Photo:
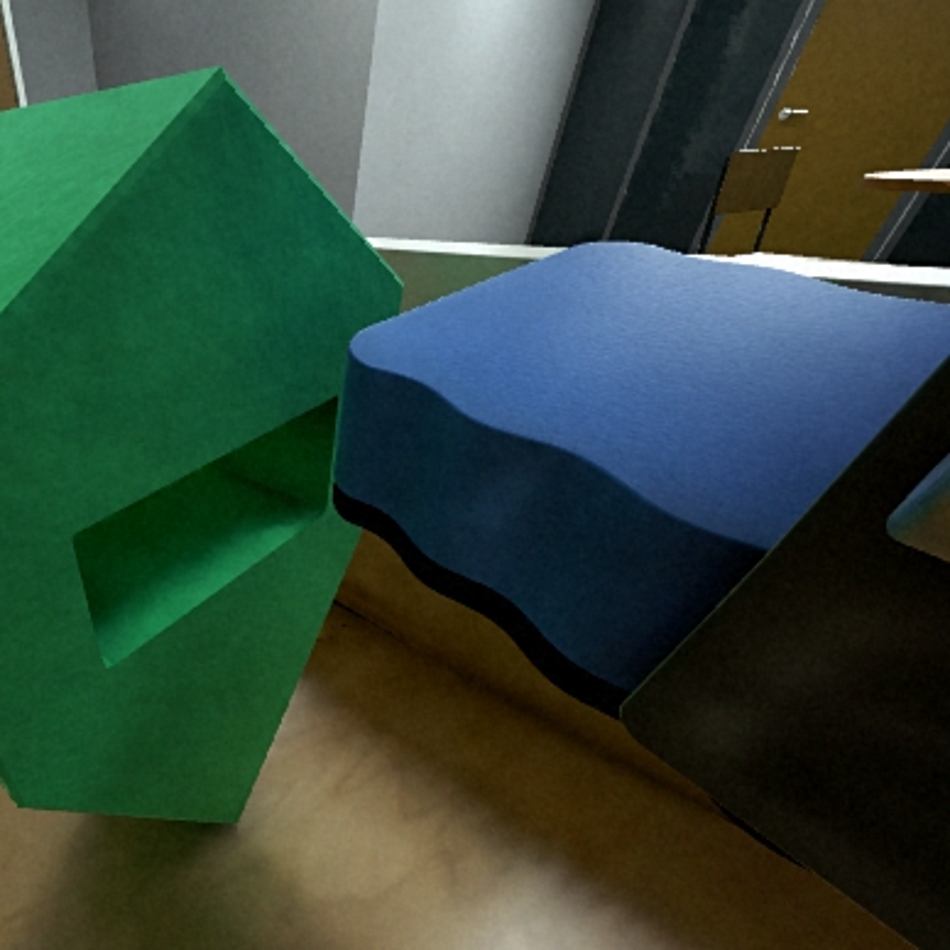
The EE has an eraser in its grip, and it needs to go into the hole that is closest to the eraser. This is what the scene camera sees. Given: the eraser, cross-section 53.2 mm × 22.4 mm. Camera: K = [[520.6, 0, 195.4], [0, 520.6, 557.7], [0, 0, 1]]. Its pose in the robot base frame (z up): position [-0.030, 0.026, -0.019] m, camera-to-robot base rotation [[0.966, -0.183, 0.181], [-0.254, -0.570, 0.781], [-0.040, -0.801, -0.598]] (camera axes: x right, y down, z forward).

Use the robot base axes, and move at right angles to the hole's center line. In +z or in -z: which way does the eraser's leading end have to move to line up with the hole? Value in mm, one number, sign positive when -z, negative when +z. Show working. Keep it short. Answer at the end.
Move down in the image ≈ 30.9 mm, along [-0.40, -0.23, -0.89]
Move away from the camera ≈ -15.8 mm, along [0.77, 0.44, -0.46]
z: 30.9 × -0.89 + -15.8 × -0.46 = -20.2 mm
Answer: 20.2
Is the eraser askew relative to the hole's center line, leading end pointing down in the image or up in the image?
Up
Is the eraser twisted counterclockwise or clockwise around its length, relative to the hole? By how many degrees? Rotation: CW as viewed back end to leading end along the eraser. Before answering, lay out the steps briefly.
Across its leading end, its midline runs from [432, 431] to [475, 281]
Matched to the hole, that would run from [427, 434] to [481, 279]
So it's rolled about 6° counterclockwise
Answer: Counterclockwise, 6°
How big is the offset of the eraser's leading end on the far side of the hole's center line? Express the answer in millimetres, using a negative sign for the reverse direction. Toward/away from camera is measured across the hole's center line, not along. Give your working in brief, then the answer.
Leading end at [451, 364], hole at [232, 520]
Gap along the axis ≈ 16.7 mm
Pushed straight in, it lands at [349, 345]
Its miss has a component of 52.7 px away from the camera
Scale that way ≈ 3.34 px/mm
Offset = 52.7 / 3.34 = 15.8 mm
Answer: 15.8
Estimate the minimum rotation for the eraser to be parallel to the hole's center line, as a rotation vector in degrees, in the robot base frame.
[-6, -3, 13]
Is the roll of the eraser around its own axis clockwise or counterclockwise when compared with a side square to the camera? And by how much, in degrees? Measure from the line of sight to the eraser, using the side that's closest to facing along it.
Counterclockwise, 29°
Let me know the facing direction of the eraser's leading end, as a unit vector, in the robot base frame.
[-0.29, 0.95, 0.12]
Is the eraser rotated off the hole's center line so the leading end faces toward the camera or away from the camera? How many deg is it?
Away, 9°
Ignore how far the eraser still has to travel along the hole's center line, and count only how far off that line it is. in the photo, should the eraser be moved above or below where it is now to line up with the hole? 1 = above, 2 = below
2
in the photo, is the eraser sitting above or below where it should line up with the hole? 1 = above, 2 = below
1
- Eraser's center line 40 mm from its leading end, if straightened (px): [854, 439]
